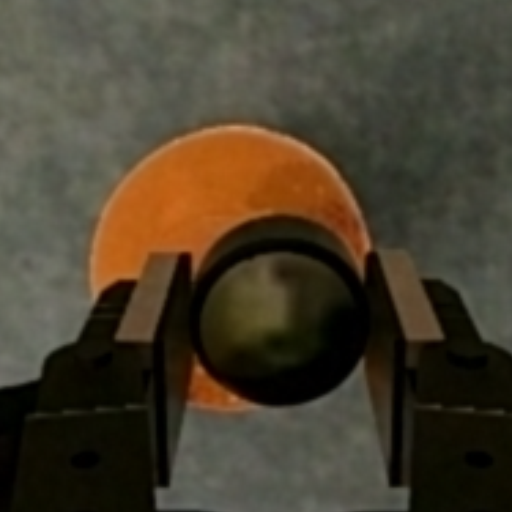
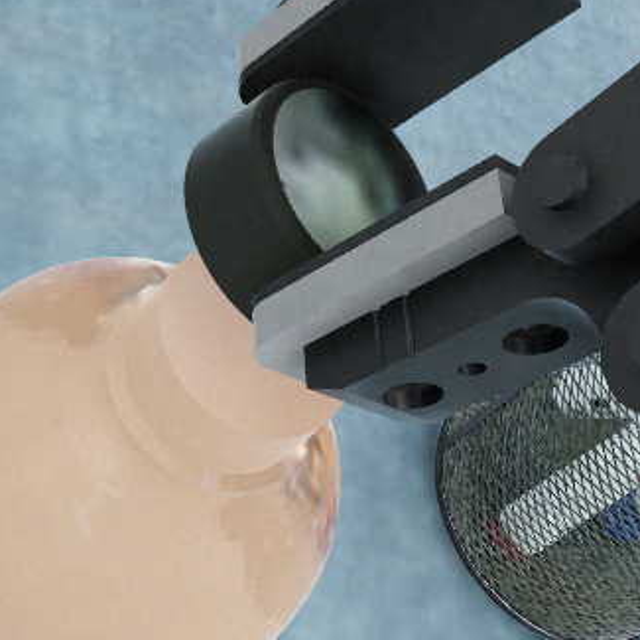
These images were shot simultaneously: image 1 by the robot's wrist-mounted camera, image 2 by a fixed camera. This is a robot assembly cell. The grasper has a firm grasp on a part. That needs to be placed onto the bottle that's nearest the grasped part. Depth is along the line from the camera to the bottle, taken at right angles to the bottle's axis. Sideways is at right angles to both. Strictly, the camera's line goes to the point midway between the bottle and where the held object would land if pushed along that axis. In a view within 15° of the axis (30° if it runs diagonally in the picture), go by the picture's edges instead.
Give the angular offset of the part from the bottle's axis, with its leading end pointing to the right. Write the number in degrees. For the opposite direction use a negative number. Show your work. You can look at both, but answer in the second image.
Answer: Leading end at (273, 237)
10 mm back along its center line: (329, 203)
If it were straight, that would be at (310, 196)
The difference has a component of 18.1 px to the right
At about 8.51 px/mm, that's 18.1 / 8.51 = 2.1 mm
Its tail end leans asin(2.1 / 10) = 12° that way, so its leading end points to the left
=> -12
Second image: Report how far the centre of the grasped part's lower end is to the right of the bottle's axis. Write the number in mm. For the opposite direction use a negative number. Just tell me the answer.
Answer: -6.9
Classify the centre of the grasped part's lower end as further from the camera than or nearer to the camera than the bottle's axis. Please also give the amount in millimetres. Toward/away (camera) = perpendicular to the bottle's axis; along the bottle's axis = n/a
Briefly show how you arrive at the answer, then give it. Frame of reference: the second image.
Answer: Leading end at (273, 237), bottle at (259, 336)
Gap along the axis ≈ 4.6 mm
Pushed straight on, it lands at (257, 255)
Its miss has a component of 57.2 px further from the camera
Scale that way ≈ 6.37 px/mm
Offset = 57.2 / 6.37 = 9.0 mm
=> further, 9.0 mm
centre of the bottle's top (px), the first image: (216, 288)
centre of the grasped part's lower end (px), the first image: (278, 293)
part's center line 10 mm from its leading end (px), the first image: (277, 315)
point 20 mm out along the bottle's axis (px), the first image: (207, 301)
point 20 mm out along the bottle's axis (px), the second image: (336, 258)
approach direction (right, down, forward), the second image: [-0.39, 0.49, 0.78]
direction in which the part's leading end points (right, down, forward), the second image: [-0.62, 0.42, 0.66]
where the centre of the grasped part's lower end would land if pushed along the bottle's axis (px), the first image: (279, 290)
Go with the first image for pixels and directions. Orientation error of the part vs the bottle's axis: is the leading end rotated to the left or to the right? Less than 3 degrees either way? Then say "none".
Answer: none
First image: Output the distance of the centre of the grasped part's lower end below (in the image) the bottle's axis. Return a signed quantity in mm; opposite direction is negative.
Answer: 0.3
